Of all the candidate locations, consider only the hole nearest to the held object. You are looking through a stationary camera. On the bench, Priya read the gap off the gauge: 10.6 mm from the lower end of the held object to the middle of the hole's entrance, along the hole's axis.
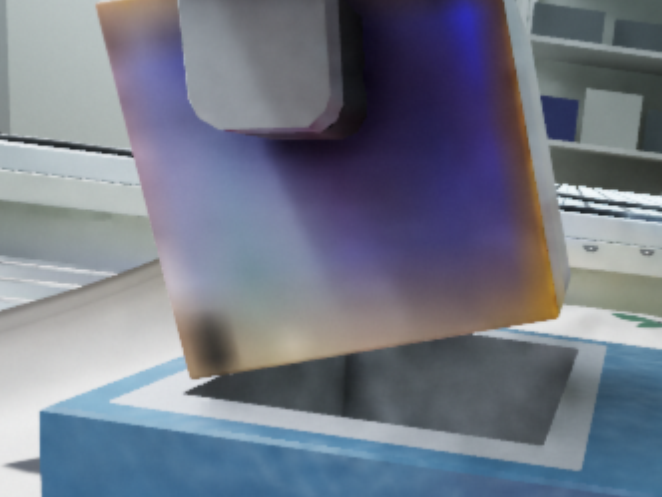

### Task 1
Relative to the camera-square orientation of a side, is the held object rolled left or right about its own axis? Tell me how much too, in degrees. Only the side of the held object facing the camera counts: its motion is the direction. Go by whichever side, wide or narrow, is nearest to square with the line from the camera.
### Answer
16 degrees left
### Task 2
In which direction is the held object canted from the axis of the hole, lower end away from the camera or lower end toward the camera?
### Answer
toward
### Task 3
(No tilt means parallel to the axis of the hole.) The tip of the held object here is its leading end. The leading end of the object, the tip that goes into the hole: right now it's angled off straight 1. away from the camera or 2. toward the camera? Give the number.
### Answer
2
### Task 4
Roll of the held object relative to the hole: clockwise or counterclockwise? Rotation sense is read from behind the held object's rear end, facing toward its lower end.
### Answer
counterclockwise
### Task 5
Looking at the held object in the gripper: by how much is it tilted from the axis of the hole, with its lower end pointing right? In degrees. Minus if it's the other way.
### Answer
+15
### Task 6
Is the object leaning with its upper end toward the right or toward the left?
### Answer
Its upper end is leaning toward the left.
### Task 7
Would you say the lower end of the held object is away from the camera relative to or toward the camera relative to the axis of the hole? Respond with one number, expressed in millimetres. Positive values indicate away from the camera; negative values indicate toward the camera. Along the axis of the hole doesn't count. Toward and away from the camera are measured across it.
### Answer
-1
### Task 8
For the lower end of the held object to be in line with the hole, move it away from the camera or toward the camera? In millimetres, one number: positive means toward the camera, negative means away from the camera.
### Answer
-1
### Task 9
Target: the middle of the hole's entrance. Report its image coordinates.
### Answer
[422, 366]
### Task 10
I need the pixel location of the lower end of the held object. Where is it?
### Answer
[423, 317]
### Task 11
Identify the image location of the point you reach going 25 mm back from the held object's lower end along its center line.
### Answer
[398, 194]
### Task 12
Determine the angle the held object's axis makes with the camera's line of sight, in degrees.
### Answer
83
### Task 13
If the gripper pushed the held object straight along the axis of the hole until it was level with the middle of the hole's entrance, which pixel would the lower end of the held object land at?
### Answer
[419, 367]
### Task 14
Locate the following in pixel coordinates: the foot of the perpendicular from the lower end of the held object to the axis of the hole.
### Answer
[426, 316]
